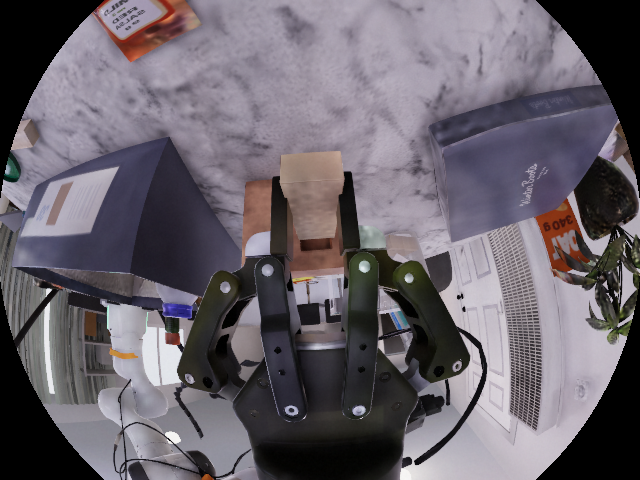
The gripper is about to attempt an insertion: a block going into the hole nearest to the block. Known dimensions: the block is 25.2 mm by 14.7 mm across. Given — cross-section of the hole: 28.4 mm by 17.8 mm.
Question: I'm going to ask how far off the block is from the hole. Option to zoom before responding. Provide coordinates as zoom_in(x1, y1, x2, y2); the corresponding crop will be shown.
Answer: zoom_in(230, 110, 420, 300)
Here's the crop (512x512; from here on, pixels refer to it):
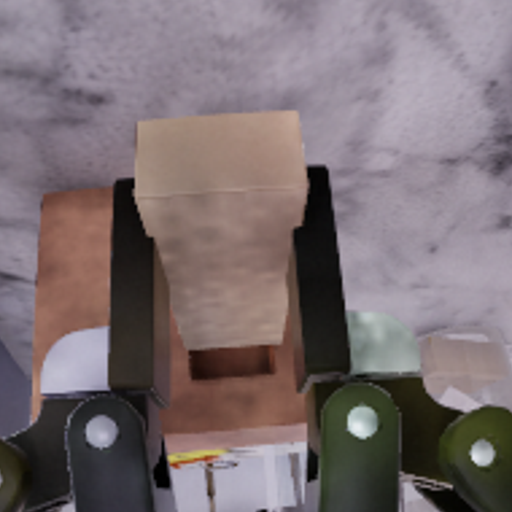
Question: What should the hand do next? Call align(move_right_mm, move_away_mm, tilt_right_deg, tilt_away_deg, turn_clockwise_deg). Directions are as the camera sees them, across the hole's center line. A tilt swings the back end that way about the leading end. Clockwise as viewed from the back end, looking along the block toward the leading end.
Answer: align(0.5, 7.5, 3, 5, -2)
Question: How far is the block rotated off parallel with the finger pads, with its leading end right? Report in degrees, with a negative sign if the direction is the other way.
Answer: 0
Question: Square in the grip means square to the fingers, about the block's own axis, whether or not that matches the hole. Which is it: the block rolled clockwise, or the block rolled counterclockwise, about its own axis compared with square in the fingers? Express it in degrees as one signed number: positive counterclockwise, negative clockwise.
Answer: 1
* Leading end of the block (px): (232, 320)
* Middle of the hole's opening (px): (231, 352)
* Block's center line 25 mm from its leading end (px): (229, 283)
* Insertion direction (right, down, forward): [-0.05, 0.37, 0.93]
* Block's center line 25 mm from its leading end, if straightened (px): (235, 275)
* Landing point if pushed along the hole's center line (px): (227, 373)
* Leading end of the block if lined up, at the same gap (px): (236, 295)
